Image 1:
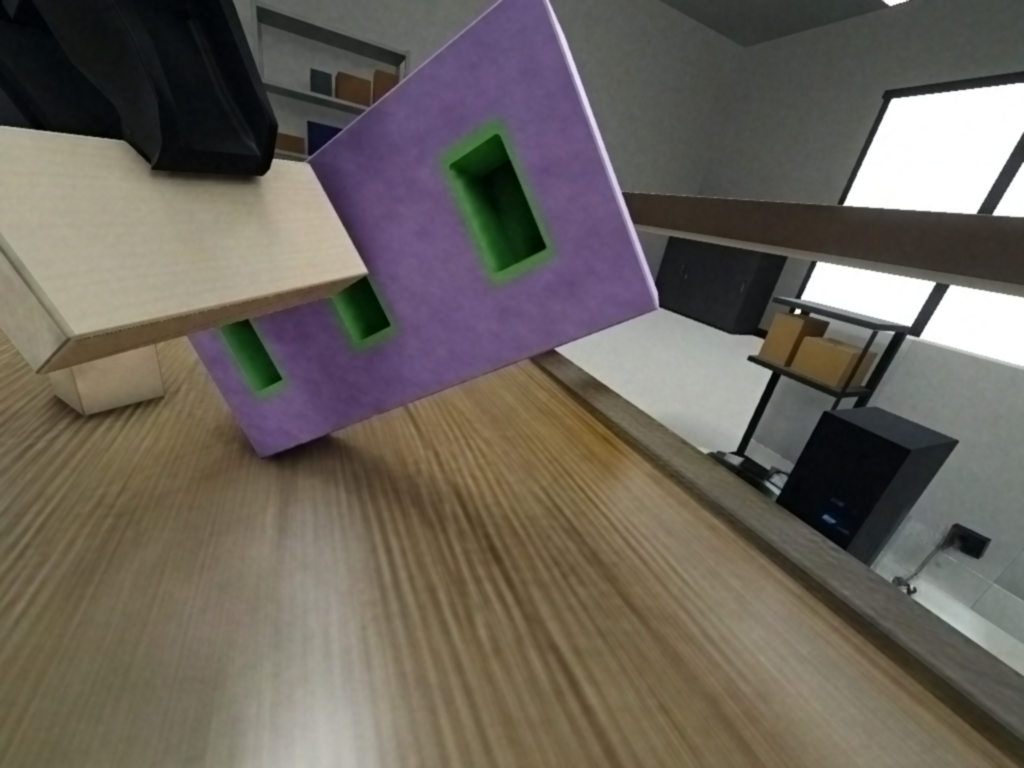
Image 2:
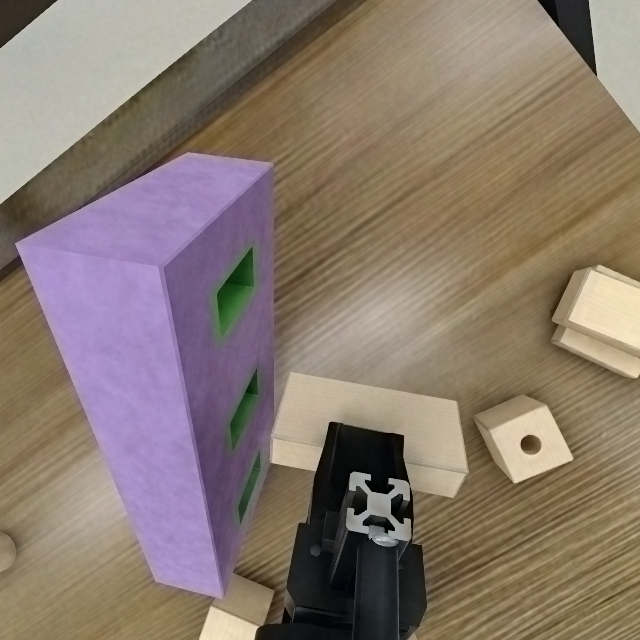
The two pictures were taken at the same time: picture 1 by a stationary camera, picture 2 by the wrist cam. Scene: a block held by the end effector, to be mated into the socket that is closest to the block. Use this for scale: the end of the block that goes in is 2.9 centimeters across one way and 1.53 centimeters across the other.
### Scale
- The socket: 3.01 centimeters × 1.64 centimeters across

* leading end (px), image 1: (322, 232)
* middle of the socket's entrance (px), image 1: (350, 291)
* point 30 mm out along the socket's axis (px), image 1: (270, 305)
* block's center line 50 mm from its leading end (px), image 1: (80, 251)
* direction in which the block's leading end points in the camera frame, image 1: [0.33, -0.38, 0.86]
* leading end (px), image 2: (279, 415)
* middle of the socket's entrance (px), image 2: (245, 408)
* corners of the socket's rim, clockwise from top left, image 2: (256, 367), (257, 395), (232, 452), (229, 424)
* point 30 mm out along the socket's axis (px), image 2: (319, 423)
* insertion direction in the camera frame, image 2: [-0.98, -0.17, 0.12]
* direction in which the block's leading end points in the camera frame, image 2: [-0.98, -0.17, 0.05]
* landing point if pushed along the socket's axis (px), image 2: (231, 405)
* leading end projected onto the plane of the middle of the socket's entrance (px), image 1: (365, 233)
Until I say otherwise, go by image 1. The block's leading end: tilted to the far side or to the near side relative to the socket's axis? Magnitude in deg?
near side, 1 deg
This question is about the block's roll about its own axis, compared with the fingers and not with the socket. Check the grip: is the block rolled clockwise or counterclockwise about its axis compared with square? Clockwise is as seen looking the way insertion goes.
clockwise
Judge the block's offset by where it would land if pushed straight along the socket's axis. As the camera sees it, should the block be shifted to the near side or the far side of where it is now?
the far side
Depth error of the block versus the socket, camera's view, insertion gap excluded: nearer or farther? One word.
nearer
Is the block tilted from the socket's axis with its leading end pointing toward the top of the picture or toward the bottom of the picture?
up
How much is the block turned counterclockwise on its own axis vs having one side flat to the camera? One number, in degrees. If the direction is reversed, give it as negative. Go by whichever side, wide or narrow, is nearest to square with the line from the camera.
23
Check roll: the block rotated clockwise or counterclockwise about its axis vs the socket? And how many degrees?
0 deg
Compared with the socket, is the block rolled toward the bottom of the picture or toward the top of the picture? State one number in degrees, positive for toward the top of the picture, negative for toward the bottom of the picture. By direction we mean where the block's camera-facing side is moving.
0
